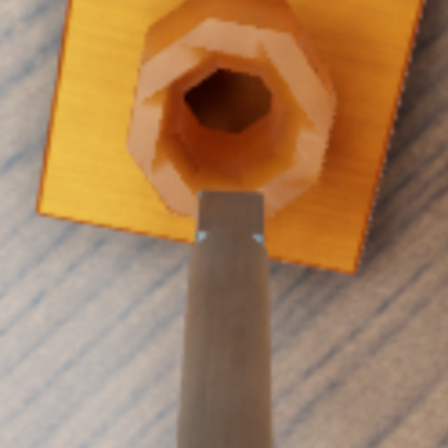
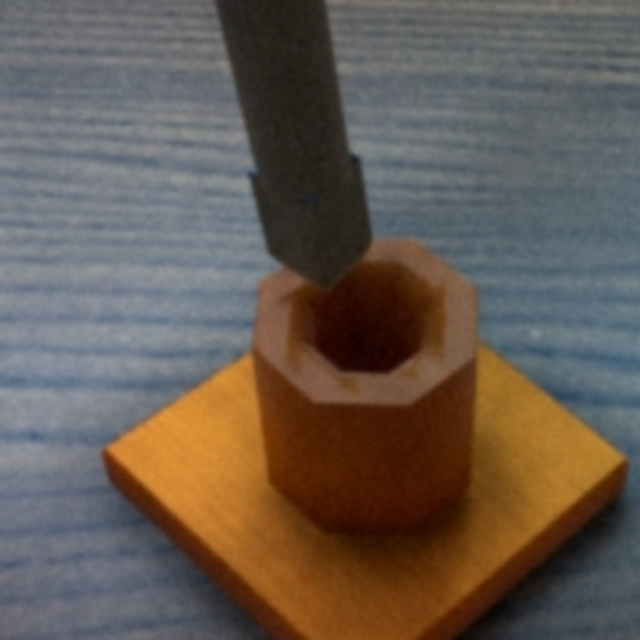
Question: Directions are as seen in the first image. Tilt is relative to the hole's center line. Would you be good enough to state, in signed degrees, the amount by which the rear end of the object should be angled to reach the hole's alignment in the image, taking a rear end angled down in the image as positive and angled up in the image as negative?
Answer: -6°
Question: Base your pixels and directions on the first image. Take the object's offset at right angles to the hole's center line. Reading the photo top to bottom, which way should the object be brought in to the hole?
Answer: Toward the top
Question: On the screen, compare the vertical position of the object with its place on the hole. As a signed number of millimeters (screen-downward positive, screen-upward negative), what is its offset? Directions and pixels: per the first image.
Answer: +7.2 mm
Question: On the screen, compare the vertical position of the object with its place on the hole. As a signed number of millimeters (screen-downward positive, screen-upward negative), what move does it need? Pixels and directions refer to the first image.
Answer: -7.2 mm
